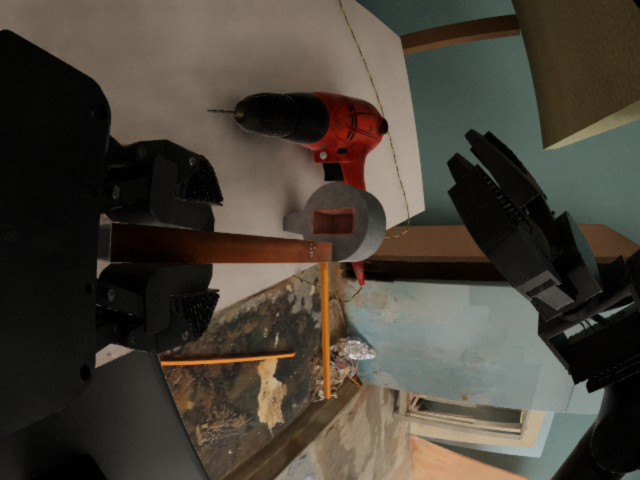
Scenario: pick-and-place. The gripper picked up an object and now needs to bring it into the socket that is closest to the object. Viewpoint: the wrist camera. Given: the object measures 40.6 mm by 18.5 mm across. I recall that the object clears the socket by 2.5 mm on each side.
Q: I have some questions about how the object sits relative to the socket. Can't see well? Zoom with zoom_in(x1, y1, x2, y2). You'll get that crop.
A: zoom_in(150, 140, 400, 390)
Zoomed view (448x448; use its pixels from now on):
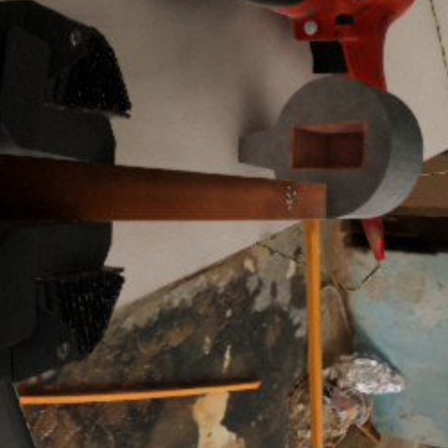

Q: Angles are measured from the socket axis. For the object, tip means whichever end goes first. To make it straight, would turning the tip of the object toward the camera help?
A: Yes

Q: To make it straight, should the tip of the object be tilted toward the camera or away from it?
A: The tip should be tilted 3° toward the camera.

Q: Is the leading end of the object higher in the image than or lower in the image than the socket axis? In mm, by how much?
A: 31 mm lower

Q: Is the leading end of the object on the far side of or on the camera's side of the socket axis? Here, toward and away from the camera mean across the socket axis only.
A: far side

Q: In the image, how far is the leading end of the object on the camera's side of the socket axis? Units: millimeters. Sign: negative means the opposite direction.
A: -7

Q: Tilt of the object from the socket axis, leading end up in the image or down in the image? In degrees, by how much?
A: 0°

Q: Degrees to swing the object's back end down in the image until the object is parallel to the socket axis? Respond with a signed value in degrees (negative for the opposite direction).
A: 0
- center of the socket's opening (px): (326, 146)
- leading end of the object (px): (293, 200)
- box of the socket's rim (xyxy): [292, 122, 364, 168]
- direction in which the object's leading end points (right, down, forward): [0.54, 0.05, 0.84]
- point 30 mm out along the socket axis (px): (293, 140)
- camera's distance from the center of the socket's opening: 30.8 cm
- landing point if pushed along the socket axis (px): (311, 201)
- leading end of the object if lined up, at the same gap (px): (309, 143)
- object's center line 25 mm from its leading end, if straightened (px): (262, 199)
